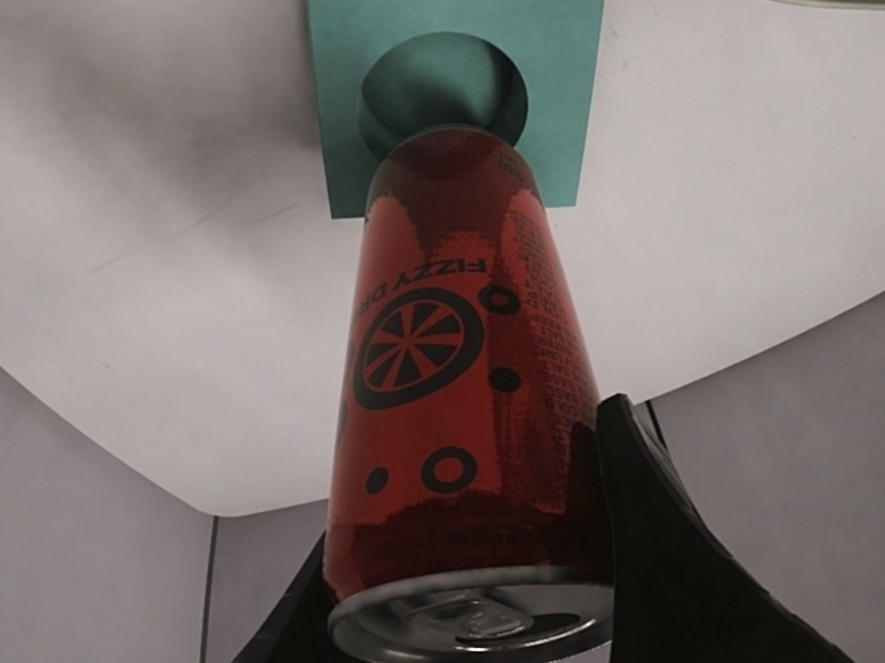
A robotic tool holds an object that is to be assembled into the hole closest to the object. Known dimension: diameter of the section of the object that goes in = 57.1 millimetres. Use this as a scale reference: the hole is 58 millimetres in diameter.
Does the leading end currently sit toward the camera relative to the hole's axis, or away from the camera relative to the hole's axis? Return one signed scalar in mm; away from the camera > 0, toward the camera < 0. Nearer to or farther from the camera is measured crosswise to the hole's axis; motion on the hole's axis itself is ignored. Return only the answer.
26

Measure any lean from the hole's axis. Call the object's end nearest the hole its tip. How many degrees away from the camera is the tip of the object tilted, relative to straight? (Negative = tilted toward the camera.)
5°

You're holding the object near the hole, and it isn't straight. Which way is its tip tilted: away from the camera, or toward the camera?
away

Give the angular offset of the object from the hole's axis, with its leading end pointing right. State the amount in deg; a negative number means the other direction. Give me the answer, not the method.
3

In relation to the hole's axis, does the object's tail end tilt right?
No

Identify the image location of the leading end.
[452, 192]

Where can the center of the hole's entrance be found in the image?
[443, 112]

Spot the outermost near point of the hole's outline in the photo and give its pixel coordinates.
[430, 32]

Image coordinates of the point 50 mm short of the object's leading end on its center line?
[459, 285]

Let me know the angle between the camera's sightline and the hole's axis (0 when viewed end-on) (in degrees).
28°

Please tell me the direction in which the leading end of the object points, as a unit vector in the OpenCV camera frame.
[-0.08, -0.52, 0.85]

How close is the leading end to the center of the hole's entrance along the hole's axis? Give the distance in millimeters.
10 mm

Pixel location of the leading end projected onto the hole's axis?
[445, 127]

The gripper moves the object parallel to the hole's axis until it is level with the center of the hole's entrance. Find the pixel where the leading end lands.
[450, 175]

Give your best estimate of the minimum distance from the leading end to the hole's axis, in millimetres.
26 mm
